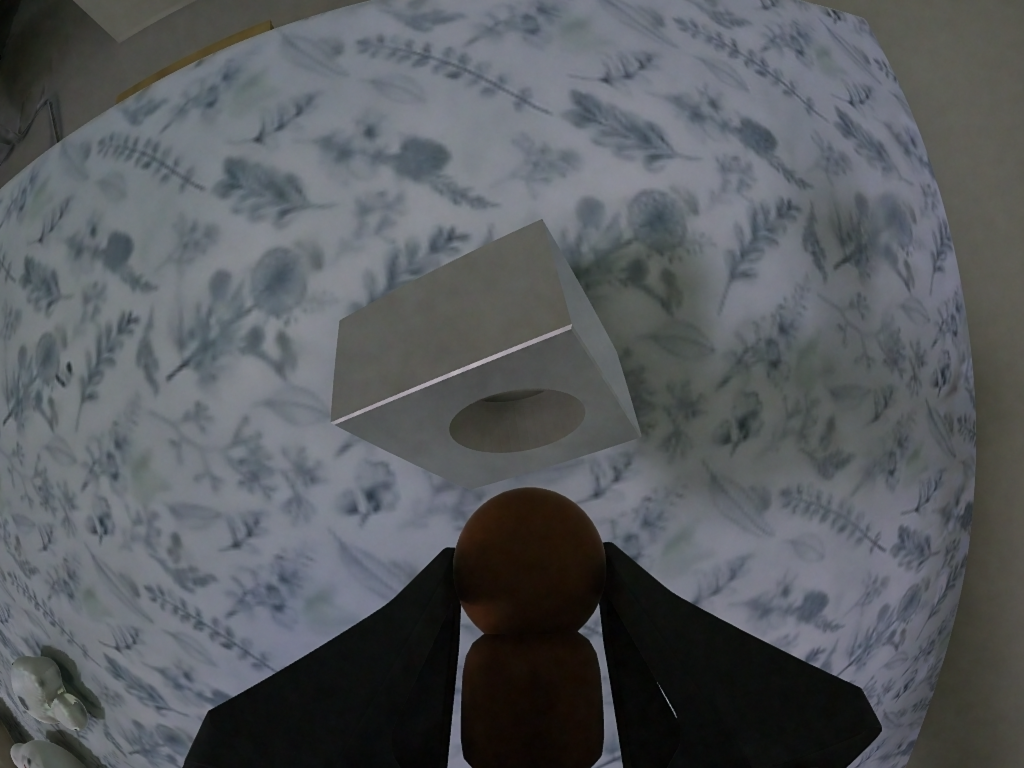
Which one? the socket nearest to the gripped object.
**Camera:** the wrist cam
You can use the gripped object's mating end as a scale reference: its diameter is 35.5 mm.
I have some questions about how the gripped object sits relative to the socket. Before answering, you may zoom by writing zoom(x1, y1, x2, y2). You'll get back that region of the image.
zoom(250, 238, 780, 768)
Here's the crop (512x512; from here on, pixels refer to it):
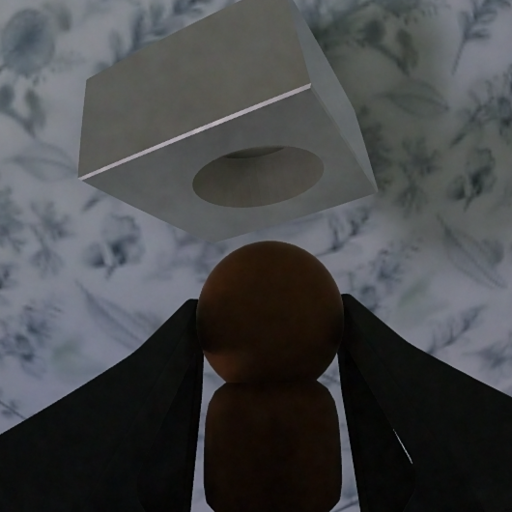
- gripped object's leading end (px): (268, 243)
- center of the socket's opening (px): (258, 180)
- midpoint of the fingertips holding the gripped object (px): (269, 315)
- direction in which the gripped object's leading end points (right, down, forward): [-0.01, -0.87, 0.49]
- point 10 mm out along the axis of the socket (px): (264, 214)
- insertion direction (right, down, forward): [-0.13, -0.85, 0.52]
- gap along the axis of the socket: 19 mm
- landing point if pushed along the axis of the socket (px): (258, 179)
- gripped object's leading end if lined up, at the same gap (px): (268, 244)
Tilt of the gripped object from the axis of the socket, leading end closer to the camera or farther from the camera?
closer
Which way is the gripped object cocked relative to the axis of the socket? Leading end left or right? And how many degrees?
7° right
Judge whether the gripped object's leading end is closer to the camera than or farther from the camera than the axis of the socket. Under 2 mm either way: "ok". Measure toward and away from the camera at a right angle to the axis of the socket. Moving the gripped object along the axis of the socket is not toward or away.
ok
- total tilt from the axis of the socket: 7°
